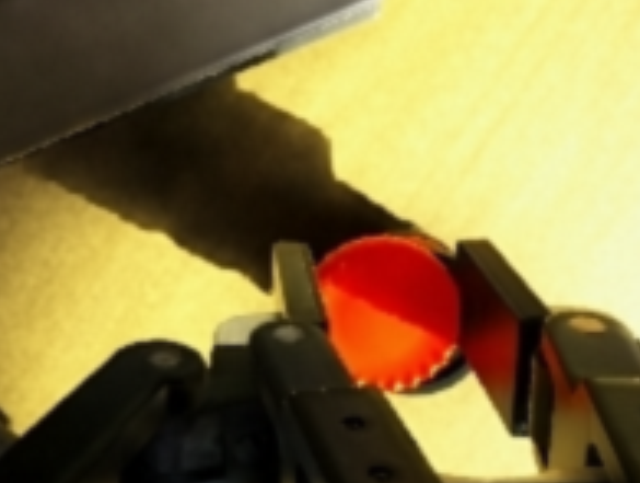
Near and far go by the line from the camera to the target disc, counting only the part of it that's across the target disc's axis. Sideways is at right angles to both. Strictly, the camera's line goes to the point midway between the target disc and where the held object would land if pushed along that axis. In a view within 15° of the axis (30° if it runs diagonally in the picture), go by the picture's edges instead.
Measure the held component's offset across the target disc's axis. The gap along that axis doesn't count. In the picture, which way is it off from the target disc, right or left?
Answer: left

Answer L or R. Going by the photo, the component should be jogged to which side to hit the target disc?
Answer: R

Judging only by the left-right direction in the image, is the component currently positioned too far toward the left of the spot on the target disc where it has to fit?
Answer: Yes

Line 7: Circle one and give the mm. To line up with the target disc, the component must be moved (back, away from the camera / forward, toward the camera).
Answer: Back, away from the camera, 8.0 mm

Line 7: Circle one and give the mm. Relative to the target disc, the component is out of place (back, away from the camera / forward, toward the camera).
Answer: Forward, toward the camera, 8.0 mm

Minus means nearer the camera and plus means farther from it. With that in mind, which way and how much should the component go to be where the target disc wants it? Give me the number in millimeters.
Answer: +8.0 mm
